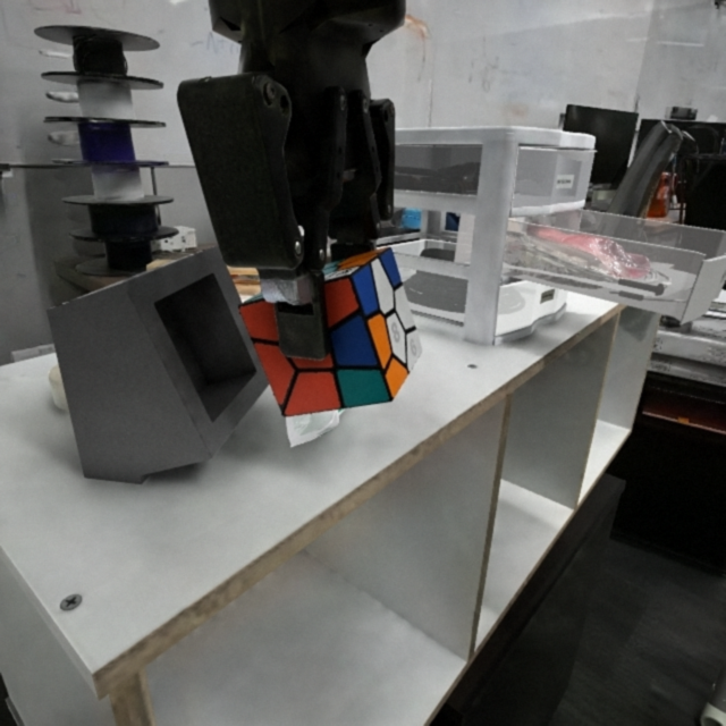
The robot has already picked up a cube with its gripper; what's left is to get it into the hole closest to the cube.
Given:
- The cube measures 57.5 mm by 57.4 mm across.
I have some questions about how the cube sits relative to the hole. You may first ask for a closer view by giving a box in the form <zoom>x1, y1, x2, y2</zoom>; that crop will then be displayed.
<zoom>60, 140, 470, 550</zoom>
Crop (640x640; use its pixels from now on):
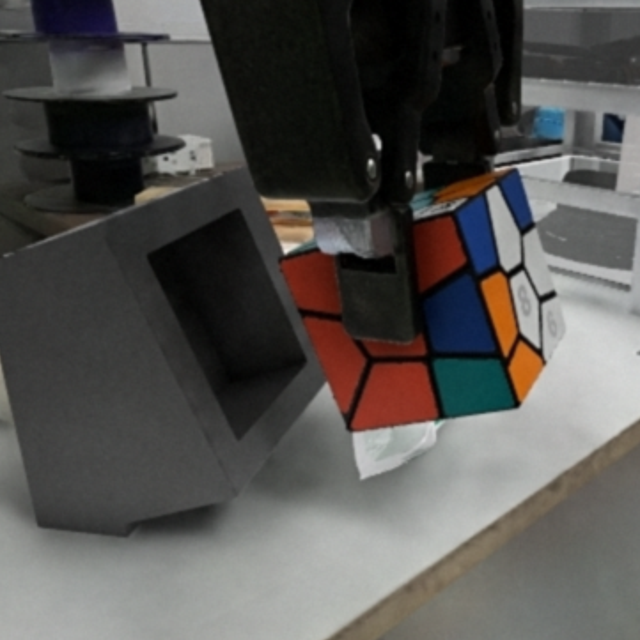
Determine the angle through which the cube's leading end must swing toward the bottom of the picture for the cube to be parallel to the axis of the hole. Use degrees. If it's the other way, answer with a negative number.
3
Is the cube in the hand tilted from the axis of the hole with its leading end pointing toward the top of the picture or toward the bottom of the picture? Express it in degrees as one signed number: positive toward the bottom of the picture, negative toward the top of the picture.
-3
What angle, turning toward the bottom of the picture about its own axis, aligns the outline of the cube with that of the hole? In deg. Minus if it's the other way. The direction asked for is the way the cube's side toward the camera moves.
1
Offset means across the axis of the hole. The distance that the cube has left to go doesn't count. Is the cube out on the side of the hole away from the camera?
Yes
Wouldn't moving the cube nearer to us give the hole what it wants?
Yes
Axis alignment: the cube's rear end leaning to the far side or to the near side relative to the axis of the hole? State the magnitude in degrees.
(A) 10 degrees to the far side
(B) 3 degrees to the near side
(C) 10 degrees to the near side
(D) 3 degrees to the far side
C
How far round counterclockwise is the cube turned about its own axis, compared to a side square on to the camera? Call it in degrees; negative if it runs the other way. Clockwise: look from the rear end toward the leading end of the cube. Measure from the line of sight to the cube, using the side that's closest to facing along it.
15
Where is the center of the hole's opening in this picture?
x=238, y=316
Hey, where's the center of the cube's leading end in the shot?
x=356, y=315
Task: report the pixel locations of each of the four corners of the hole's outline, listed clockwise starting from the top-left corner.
x=145, y=255, x=239, y=207, x=308, y=362, x=237, y=442
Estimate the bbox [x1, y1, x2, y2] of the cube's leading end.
[273, 208, 420, 435]
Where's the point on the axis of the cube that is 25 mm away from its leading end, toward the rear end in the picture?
x=423, y=300
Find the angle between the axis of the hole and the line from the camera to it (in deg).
59
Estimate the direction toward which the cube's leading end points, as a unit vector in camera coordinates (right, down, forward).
[-0.89, 0.17, 0.42]
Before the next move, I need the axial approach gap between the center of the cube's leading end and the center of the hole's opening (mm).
39
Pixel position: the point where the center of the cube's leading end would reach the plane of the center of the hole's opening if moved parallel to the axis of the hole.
x=252, y=344
